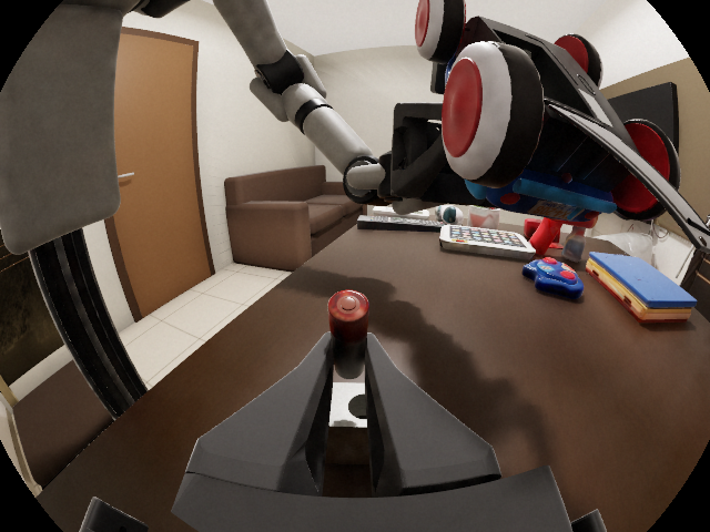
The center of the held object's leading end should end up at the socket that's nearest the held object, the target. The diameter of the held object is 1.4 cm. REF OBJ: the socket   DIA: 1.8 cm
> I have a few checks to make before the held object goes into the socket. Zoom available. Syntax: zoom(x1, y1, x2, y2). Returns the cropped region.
zoom(250, 220, 470, 440)
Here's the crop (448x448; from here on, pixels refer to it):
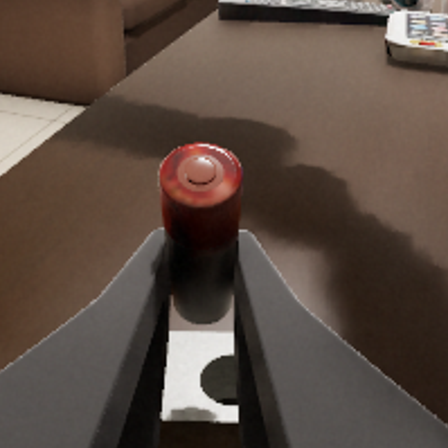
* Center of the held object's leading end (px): (202, 299)
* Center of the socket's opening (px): (233, 379)
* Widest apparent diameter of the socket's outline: 69 px
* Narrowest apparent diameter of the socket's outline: 52 px
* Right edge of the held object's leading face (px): (232, 299)
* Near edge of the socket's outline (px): (234, 406)
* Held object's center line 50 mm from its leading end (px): (200, 169)
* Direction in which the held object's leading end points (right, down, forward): [-0.01, 0.72, 0.69]
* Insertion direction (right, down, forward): [0.01, 0.92, 0.39]
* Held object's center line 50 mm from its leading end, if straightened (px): (197, 106)
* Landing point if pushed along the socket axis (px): (204, 370)
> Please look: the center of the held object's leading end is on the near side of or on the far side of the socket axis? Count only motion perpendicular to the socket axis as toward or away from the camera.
Far side
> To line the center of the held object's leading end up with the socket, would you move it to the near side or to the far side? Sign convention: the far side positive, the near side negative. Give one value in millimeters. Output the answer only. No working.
-3.0
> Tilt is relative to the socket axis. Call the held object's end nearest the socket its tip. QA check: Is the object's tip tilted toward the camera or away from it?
The tip is tilted 21° away from the camera.
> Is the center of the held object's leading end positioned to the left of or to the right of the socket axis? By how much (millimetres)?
Left, 7.7 mm
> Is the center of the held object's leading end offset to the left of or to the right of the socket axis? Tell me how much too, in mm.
Left, 7.7 mm
